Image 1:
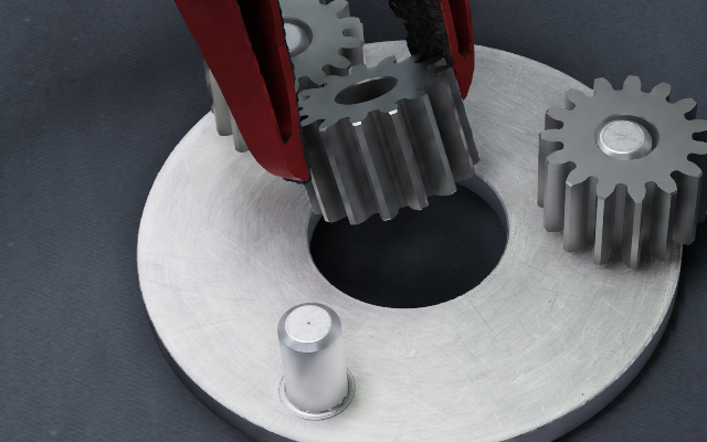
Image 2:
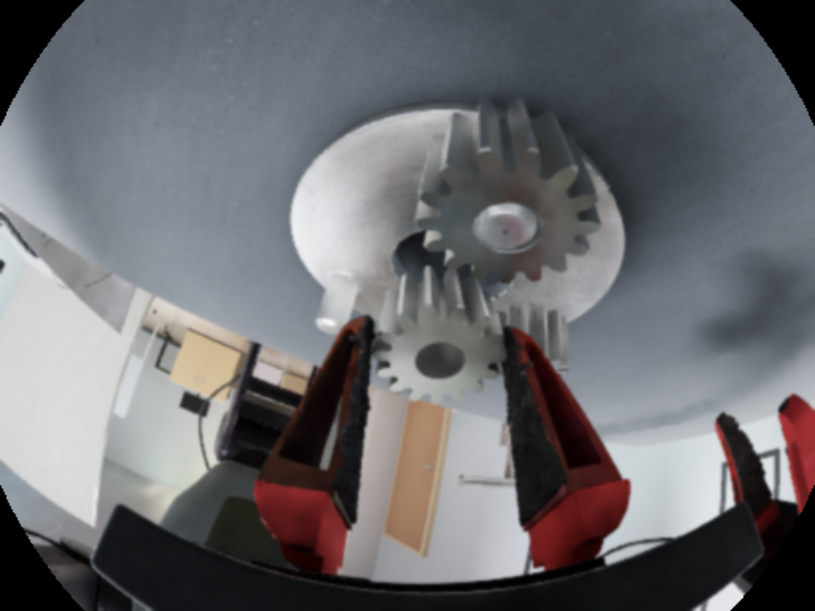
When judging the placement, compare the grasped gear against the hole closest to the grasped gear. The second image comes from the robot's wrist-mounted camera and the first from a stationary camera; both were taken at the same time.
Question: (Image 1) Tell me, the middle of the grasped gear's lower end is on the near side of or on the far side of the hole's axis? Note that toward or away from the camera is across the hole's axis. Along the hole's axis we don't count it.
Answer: Near side
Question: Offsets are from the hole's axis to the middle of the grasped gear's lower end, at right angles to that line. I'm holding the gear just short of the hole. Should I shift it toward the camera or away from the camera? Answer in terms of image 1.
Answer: I should shift it away from the camera.
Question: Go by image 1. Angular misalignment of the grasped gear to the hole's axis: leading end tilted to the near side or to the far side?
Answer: Near side
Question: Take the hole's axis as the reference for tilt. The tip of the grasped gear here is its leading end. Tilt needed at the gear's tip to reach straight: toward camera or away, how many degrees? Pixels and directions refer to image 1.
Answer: Away, 26°
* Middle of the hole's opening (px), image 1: (407, 228)
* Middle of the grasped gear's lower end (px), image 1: (395, 183)
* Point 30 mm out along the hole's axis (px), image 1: (402, 147)
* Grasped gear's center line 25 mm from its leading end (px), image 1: (366, 90)
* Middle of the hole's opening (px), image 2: (452, 272)
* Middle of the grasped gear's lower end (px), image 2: (437, 316)
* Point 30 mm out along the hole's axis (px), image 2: (444, 339)
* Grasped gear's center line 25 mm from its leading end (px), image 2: (440, 361)
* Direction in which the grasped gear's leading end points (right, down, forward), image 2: [0.04, -0.54, 0.84]
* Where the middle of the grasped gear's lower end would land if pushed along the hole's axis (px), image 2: (443, 272)
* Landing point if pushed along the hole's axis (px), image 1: (399, 238)
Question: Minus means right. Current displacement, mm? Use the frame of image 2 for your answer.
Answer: 3.7 mm
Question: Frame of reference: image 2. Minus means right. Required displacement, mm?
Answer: -3.7 mm
